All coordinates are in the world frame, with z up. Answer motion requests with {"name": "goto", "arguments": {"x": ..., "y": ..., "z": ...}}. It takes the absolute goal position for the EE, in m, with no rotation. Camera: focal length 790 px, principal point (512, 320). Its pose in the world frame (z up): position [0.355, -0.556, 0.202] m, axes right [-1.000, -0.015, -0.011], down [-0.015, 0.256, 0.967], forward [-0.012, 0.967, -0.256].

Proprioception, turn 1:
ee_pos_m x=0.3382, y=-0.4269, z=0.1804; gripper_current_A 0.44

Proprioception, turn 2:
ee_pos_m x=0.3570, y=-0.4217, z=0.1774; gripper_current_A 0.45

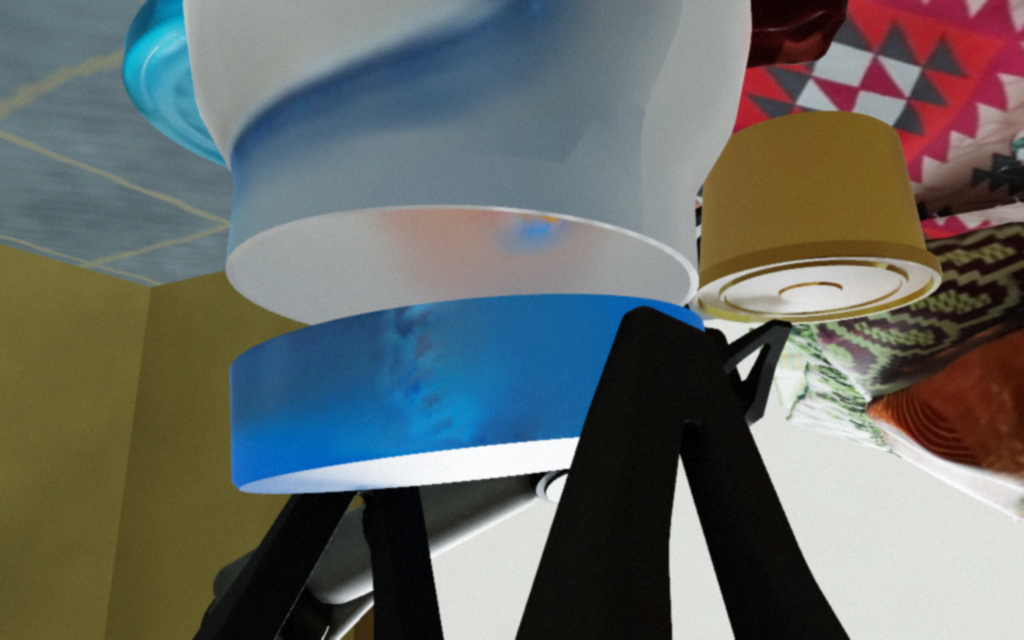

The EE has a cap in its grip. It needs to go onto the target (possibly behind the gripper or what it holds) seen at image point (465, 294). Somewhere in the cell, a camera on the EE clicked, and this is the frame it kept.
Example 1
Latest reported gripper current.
0.45 A
